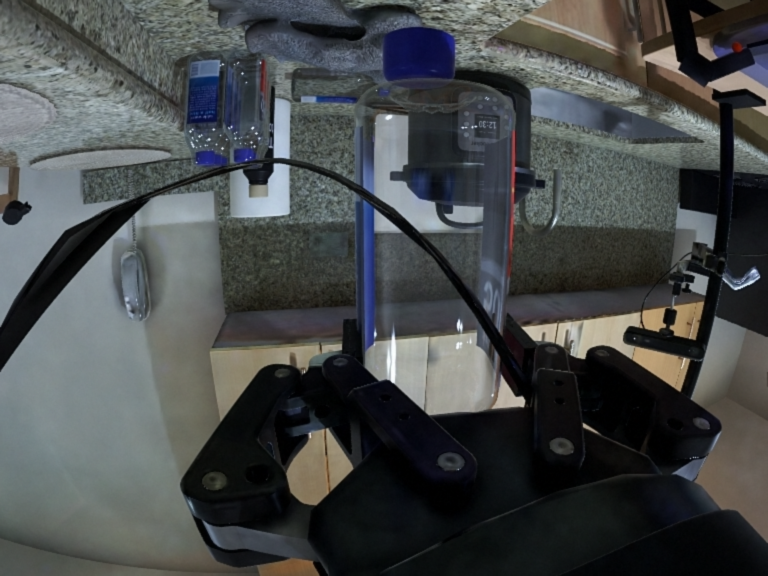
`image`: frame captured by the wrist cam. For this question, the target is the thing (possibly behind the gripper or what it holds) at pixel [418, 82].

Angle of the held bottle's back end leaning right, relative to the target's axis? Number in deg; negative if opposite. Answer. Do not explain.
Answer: 1

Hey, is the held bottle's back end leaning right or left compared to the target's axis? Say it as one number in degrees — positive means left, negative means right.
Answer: -1

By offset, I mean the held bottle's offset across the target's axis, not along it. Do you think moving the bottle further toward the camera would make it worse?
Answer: Yes

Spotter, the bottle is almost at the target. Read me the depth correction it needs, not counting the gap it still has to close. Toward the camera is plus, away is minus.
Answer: -5.9 mm

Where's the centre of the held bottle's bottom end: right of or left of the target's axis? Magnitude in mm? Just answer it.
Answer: Right, 5.8 mm

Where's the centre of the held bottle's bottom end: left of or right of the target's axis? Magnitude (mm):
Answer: Right, 5.8 mm
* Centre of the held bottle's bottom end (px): (432, 93)
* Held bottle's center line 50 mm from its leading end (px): (432, 212)
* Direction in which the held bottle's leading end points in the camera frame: [0.00, -0.97, -0.25]
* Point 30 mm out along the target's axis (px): (418, 149)
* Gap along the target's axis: 6.3 mm
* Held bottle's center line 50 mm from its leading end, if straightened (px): (430, 212)
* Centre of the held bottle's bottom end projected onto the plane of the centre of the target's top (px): (432, 78)
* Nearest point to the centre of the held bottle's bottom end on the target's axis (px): (418, 96)
